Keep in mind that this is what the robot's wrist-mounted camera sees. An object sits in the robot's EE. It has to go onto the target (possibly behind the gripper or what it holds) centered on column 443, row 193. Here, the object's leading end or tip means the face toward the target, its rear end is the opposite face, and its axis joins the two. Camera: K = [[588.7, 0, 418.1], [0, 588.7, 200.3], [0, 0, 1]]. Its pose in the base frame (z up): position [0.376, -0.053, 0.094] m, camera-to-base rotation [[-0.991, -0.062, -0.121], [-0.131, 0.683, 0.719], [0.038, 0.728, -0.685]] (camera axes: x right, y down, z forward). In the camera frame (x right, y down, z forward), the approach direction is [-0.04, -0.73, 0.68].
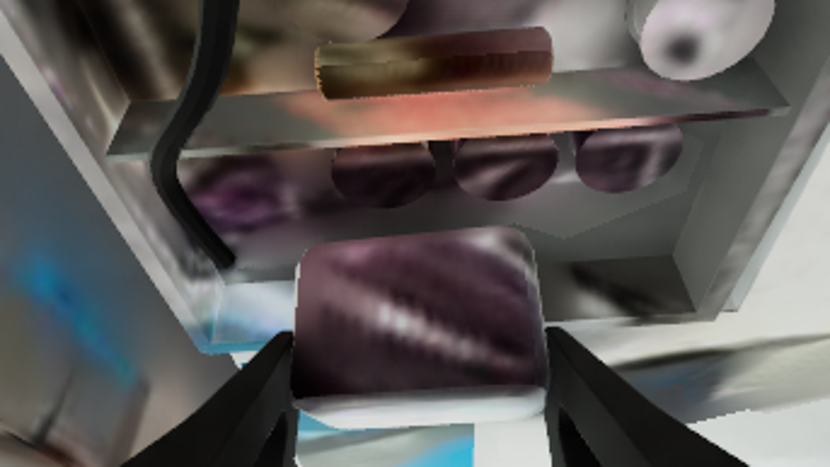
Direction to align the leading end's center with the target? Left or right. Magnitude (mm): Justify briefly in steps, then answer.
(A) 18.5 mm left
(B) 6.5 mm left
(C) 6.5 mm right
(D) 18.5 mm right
Leading end at (418, 259), target at (443, 193)
Gap along the axis ≈ 14.9 mm
Pushed straight on, it lands at (416, 208)
Its miss has a component of 28.1 px left
Scale that way ≈ 4.35 px/mm
Offset = 28.1 / 4.35 = 6.5 mm
Final answer: C

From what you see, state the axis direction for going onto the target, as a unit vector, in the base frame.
[0.00, 0.00, -1.00]

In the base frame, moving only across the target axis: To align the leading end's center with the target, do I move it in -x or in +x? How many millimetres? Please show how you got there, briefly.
Move right ≈ 6.5 mm, along [-0.98, -0.19, 0.00]
Move away from the camera ≈ -4.3 mm, along [-0.19, 0.98, 0.00]
x: 6.5 × -0.98 + -4.3 × -0.19 = -5.6 mm
Final answer: -x, 5.6 mm

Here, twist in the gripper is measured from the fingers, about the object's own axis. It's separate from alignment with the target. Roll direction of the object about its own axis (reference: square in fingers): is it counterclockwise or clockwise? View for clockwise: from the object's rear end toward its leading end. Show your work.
Across its leading end, its midline runs from (316, 269) to (526, 249)
Square in the fingers, that would run from (312, 261) to (524, 257)
So it's rolled about 10° counterclockwise
Final answer: Counterclockwise

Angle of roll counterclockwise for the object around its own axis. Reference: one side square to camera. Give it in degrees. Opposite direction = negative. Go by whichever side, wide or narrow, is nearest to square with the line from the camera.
+9

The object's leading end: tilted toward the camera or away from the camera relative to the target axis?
Toward

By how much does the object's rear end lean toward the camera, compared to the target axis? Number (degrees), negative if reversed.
-13

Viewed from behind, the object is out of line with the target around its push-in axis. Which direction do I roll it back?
Clockwise

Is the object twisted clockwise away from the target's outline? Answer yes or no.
No

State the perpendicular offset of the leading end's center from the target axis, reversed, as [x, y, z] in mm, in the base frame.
[-5.5, -5.4, 0.0]

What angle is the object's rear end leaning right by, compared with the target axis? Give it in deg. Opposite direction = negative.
-1

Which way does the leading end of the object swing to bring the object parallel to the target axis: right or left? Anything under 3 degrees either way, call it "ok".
ok

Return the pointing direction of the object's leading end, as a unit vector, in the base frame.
[0.02, -0.22, -0.98]

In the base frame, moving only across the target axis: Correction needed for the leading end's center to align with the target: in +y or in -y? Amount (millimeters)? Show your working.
Move right ≈ 6.5 mm, along [-0.98, -0.19, 0.00]
Move away from the camera ≈ -4.3 mm, along [-0.19, 0.98, 0.00]
y: 6.5 × -0.19 + -4.3 × 0.98 = -5.4 mm
Final answer: -y, 5.4 mm

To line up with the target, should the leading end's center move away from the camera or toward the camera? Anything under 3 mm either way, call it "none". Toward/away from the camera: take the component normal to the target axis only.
Toward

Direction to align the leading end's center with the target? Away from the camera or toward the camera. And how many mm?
Toward, 4.3 mm
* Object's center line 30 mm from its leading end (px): (422, 403)
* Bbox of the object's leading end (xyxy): [303, 220, 526, 290]
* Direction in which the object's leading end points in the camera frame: [-0.02, -0.86, 0.51]
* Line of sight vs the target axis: 46 degrees
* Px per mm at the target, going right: 4.4
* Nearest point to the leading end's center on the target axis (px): (448, 244)
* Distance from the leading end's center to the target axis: 7.7 mm
